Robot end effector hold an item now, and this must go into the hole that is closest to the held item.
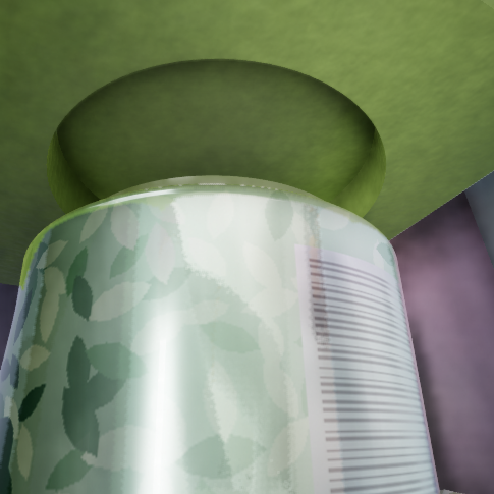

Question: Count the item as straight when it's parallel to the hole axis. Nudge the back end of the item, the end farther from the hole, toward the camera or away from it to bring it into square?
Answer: Toward the camera
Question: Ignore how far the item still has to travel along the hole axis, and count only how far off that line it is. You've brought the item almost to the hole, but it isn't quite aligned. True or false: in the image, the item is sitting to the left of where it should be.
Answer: True
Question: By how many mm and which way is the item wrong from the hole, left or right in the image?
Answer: 1 mm left
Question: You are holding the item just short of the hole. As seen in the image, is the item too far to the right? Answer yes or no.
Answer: No
